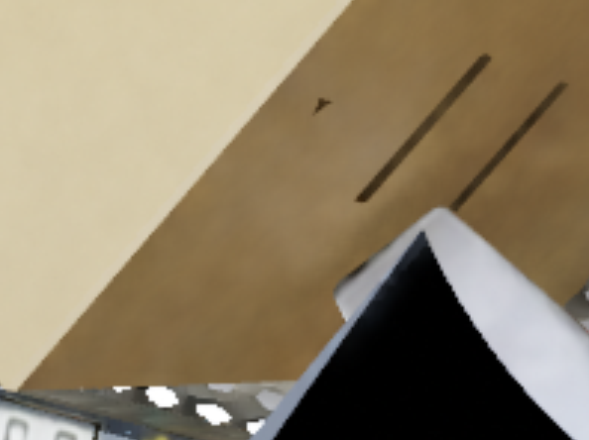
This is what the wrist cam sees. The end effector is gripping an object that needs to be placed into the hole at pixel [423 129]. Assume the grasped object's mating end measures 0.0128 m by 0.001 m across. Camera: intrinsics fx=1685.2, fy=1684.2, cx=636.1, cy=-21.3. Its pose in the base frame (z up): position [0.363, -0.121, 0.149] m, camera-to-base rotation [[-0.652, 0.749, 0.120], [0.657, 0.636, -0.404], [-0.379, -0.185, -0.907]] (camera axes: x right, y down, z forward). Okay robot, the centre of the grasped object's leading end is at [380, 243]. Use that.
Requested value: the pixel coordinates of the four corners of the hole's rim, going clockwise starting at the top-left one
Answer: [482, 53], [493, 57], [365, 203], [353, 201]
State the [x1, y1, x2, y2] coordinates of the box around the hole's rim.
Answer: [353, 53, 493, 203]
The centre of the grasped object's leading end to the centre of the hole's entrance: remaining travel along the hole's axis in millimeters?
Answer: 1.3 mm
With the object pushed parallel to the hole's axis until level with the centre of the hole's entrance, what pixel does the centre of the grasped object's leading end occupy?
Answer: [369, 230]
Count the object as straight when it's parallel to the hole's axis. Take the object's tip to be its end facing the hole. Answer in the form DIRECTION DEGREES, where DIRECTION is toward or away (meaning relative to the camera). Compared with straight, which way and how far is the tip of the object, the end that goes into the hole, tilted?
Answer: away 8
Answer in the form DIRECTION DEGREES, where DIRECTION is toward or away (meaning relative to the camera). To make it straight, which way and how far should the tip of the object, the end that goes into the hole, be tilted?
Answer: toward 8
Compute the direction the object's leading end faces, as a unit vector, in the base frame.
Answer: [0.04, -0.99, -0.13]
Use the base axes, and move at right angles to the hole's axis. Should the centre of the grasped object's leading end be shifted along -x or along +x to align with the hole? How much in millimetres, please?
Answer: -x, 9.0 mm
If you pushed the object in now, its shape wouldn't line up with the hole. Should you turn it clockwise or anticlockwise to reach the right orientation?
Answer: Turn it anticlockwise.
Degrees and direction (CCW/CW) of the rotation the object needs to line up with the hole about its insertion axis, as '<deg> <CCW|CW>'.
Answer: 12 CCW
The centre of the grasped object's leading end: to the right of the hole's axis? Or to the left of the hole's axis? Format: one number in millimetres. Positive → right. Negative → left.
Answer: -7.2
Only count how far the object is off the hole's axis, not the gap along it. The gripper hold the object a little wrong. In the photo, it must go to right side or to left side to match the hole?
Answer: Right side
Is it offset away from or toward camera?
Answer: Away
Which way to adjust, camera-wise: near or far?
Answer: Near.
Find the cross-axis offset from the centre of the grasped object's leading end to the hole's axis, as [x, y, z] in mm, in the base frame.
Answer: [-9.0, 0.0, 4.0]
